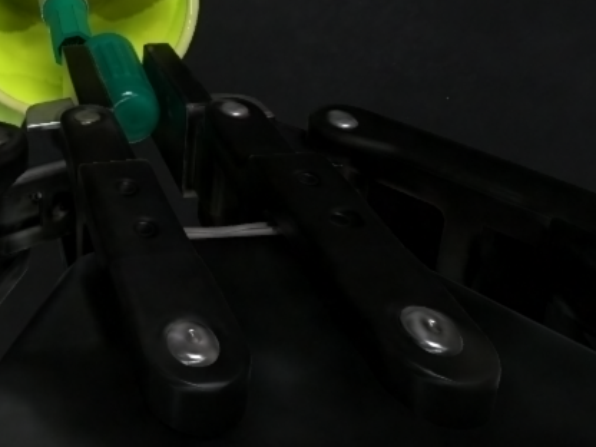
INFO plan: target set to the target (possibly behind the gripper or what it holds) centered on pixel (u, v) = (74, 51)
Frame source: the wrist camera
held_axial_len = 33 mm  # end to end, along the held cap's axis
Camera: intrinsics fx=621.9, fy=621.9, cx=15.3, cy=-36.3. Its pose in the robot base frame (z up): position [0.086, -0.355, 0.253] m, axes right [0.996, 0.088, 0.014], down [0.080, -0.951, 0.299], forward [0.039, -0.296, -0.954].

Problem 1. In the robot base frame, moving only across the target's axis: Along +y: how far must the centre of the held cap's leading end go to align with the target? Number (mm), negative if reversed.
-1.1

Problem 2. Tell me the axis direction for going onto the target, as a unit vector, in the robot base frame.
[0.00, 0.00, -1.00]

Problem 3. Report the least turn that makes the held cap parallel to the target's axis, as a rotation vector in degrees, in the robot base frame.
[2, -1, 0]

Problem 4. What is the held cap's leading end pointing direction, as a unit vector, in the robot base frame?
[-0.02, -0.03, -1.00]

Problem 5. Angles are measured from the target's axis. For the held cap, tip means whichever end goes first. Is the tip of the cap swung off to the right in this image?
No.

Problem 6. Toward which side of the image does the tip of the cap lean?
Left

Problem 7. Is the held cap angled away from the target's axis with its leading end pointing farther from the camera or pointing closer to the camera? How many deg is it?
1° farther

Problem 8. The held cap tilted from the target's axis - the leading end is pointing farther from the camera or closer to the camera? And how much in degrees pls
1° farther
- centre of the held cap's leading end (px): (106, 60)
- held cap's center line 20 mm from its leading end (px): (120, 93)
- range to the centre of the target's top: 18.7 cm
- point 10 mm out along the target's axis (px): (78, 66)
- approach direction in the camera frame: [-0.01, -0.30, 0.95]
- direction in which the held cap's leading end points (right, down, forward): [-0.04, -0.27, 0.96]
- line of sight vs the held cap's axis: 27°
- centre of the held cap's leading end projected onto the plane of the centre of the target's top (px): (102, 49)
